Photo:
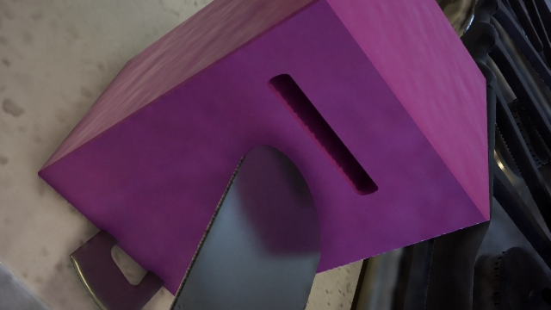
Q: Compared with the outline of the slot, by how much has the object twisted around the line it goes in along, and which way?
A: Clockwise, 9°.
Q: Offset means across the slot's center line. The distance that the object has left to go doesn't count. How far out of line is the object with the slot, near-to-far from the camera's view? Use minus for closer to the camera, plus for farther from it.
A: +6 mm
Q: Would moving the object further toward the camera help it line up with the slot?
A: Yes
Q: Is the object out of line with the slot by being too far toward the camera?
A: No
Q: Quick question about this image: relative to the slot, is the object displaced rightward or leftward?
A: It's displaced leftward.
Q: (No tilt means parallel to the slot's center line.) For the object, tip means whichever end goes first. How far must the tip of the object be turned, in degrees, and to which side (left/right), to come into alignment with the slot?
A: 2 degrees, left
